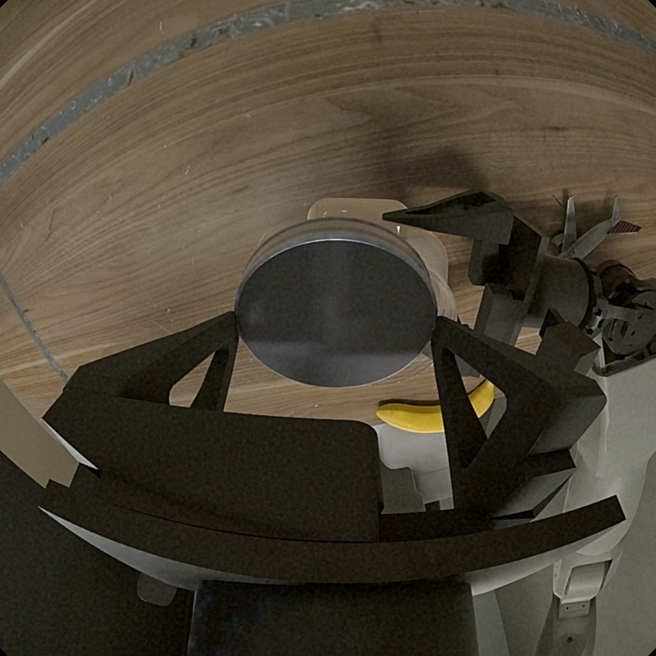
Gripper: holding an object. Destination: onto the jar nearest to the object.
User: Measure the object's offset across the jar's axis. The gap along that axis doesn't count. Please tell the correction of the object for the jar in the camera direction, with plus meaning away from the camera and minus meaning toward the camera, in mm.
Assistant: +28.9 mm
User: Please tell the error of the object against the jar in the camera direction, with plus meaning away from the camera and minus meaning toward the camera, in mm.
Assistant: -28.9 mm
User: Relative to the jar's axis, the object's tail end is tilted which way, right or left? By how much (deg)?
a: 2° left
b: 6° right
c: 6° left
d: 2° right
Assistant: c
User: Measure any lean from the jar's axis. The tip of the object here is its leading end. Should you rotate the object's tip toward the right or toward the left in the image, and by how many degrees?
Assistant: Toward the left, 6°
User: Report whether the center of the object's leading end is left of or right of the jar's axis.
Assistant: left
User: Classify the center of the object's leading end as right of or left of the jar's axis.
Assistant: left
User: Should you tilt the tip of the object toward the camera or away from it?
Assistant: away
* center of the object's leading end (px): [335, 305]
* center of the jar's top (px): [386, 334]
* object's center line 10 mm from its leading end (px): [335, 320]
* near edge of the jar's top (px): [374, 266]
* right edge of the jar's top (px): [458, 317]
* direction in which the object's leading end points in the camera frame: [0.03, -0.69, 0.72]
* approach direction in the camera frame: [-0.04, -0.59, 0.81]
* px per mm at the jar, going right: 1.9
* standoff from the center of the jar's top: 8.0 mm
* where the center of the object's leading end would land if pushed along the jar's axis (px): [334, 296]
